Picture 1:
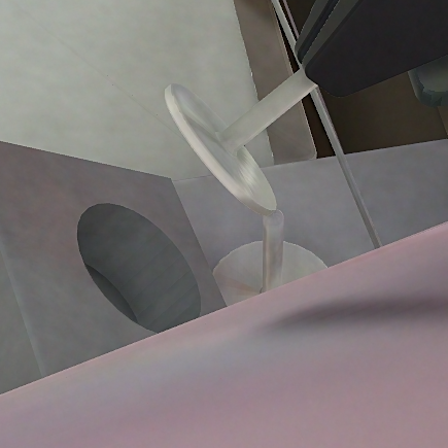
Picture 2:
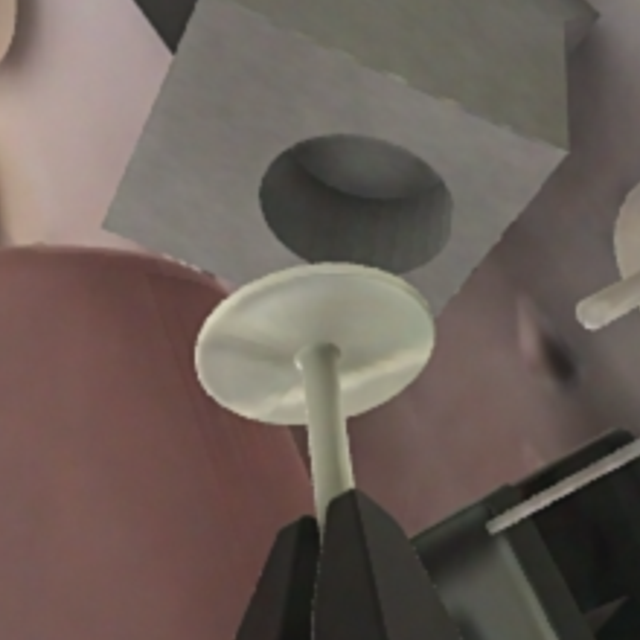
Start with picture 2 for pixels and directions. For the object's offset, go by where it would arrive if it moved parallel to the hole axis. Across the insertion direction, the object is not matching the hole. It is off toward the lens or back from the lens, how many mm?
Toward the lens, 7.0 mm.

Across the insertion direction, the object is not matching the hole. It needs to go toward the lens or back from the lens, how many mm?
Back from the lens, 7.0 mm.

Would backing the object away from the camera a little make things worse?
No

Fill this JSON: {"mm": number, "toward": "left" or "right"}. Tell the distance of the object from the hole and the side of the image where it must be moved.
{"mm": 1.9, "toward": "right"}

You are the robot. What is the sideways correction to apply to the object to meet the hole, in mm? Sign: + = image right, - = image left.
+1.9 mm

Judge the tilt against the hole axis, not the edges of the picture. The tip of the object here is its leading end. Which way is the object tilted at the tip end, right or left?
Left
